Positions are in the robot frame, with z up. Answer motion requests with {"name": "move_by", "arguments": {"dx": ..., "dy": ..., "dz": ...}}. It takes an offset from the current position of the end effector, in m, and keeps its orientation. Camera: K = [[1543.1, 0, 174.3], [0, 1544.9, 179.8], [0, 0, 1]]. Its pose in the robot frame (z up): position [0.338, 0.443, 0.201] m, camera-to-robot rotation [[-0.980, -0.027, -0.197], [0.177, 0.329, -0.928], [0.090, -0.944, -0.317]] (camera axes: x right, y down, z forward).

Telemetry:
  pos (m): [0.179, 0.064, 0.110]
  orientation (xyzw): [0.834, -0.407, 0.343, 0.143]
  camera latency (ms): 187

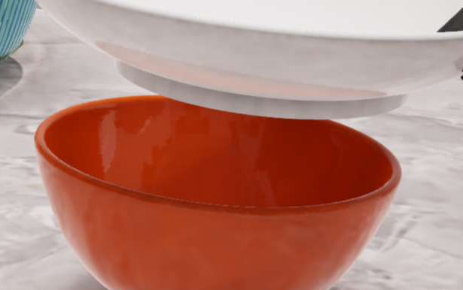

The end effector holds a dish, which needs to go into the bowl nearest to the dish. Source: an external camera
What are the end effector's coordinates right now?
[0.179, 0.064, 0.110]

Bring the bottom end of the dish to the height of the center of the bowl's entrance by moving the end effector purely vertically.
{"name": "move_by", "arguments": {"dx": 0.000, "dy": 0.000, "dz": -0.029}}

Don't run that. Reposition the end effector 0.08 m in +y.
{"name": "move_by", "arguments": {"dx": 0.000, "dy": 0.080, "dz": 0.000}}
